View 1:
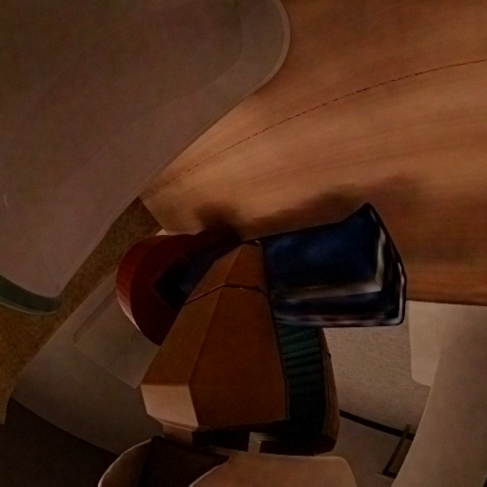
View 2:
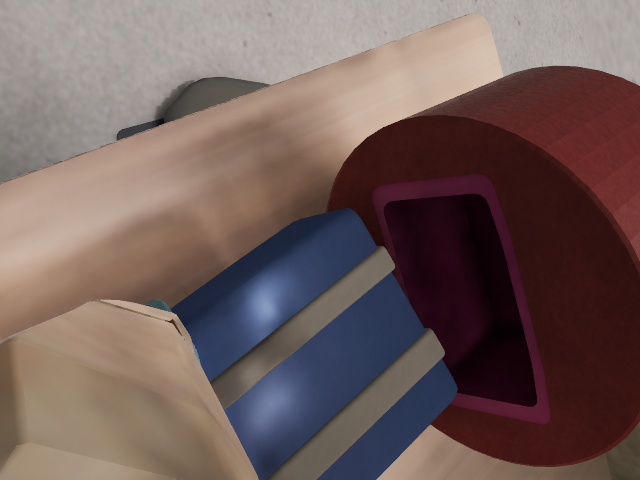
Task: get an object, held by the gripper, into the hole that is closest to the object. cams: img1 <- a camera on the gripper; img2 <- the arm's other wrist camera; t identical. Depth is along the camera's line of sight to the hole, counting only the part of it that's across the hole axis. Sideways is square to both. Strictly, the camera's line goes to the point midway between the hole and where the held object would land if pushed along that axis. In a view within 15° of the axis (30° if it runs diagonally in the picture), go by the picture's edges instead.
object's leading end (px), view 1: [212, 291]
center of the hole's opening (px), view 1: [188, 294]
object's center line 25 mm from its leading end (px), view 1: [230, 289]
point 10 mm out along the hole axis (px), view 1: [194, 297]
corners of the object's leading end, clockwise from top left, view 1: [196, 255], [243, 292], [228, 325], [175, 289]
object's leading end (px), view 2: [379, 300]
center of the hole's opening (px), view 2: [458, 301]
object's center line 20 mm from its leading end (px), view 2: [324, 346]
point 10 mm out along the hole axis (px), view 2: [436, 318]
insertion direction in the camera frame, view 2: [0.70, -0.37, 0.61]
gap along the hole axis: 14.7 mm
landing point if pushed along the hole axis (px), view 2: [413, 277]
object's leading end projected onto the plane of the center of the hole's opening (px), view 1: [203, 288]
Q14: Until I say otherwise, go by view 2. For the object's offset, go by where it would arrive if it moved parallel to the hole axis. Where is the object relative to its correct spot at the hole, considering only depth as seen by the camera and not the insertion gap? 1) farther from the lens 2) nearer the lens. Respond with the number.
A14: 1
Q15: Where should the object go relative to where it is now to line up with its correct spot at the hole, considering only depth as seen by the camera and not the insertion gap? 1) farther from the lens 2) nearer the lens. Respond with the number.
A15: 2
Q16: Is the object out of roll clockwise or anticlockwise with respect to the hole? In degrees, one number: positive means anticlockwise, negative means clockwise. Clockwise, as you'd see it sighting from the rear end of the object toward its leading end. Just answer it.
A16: 9
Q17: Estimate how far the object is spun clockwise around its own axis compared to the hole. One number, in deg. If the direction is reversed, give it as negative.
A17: -9
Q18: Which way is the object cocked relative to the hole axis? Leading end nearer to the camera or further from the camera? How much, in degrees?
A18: nearer, 12 degrees
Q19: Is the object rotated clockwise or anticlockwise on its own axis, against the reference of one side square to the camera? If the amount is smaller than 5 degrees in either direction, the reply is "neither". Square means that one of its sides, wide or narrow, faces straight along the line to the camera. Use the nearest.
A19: clockwise
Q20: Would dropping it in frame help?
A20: Yes
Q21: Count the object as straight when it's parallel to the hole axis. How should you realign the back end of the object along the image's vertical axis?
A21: Tilt it up
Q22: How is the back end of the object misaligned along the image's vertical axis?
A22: Tilted down
